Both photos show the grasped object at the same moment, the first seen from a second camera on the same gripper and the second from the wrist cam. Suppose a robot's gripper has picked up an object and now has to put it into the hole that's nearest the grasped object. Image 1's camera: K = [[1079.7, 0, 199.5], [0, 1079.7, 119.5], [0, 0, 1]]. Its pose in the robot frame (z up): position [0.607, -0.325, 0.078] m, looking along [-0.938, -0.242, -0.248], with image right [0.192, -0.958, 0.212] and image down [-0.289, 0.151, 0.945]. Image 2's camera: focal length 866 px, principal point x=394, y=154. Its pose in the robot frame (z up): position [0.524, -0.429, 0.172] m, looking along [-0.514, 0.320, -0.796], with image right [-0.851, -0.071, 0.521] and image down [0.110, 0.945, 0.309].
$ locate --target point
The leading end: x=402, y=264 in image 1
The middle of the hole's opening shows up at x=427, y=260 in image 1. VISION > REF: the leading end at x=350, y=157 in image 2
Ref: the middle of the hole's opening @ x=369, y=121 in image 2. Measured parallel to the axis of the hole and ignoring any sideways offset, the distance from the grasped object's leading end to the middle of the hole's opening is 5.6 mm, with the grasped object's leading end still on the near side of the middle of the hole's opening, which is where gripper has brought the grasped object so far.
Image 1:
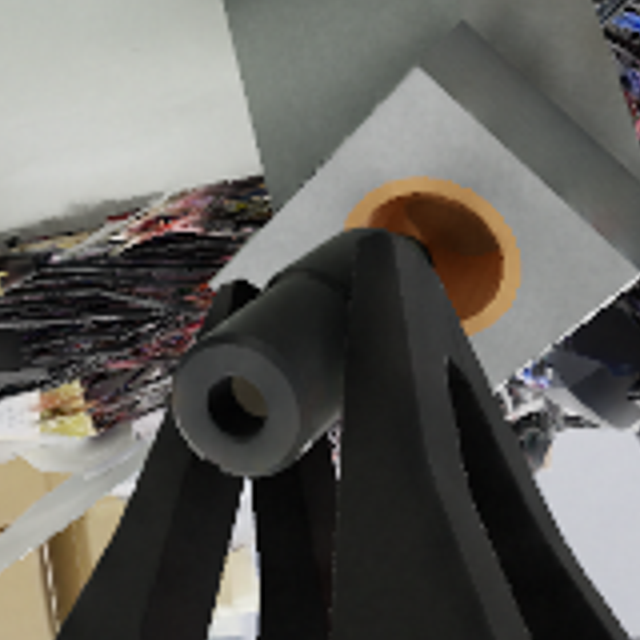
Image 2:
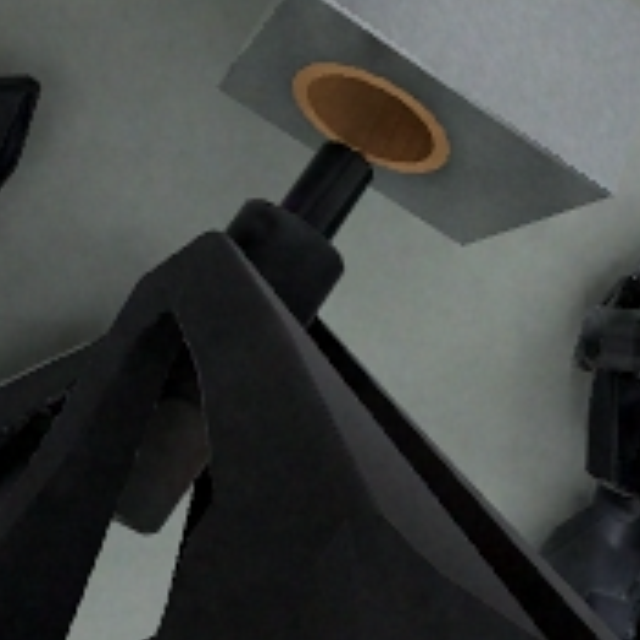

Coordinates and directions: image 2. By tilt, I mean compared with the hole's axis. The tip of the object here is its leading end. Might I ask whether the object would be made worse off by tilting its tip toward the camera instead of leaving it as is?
Yes
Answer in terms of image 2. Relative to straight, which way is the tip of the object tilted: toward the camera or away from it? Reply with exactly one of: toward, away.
toward
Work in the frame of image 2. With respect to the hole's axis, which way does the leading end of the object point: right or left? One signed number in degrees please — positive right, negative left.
7
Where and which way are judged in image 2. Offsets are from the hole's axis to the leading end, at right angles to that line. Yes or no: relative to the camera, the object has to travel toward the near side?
Yes
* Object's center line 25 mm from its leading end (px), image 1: x=345, y=314
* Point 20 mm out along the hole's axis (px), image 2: x=311, y=234
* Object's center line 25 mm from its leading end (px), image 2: x=253, y=296
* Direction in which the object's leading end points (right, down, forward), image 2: [0.53, -0.78, 0.35]
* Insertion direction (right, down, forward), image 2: [0.40, -0.81, 0.43]
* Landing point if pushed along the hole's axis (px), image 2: x=365, y=127
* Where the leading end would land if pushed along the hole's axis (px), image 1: x=412, y=249
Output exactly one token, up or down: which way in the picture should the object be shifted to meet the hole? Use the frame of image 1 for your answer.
down
